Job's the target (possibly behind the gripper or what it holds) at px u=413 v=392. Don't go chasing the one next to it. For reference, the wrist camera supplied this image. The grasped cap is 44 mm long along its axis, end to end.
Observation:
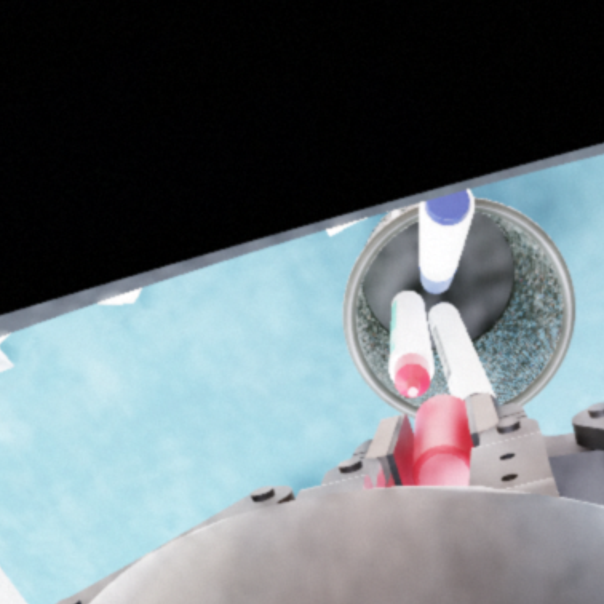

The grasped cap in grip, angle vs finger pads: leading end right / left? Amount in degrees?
0°

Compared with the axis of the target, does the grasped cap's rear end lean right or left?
Left

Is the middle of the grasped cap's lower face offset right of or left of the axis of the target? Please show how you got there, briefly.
Leading end at (445, 423), target at (413, 392)
Gap along the axis ≈ 27.6 mm
Pushed straight on, it lands at (436, 391)
Its miss has a component of 22.9 px right
Scale that way ≈ 3.05 px/mm
Offset = 22.9 / 3.05 = 7.5 mm
Final answer: Right

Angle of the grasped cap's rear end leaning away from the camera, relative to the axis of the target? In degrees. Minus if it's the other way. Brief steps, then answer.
If it were straight, the grasped cap would be seen about 23° from end-on
It's seen about 16° from end-on
Its rear end leans 23 - 16 = 7° towards the camera, so its leading end points away from the camera
Final answer: -7

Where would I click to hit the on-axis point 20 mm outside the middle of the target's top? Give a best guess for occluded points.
(417, 414)

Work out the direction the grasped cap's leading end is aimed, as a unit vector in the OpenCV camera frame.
[0.06, -0.12, 0.99]

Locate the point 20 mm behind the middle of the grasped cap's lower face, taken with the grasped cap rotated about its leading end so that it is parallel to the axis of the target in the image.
(452, 452)

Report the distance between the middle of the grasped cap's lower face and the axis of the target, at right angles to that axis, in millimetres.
7.7
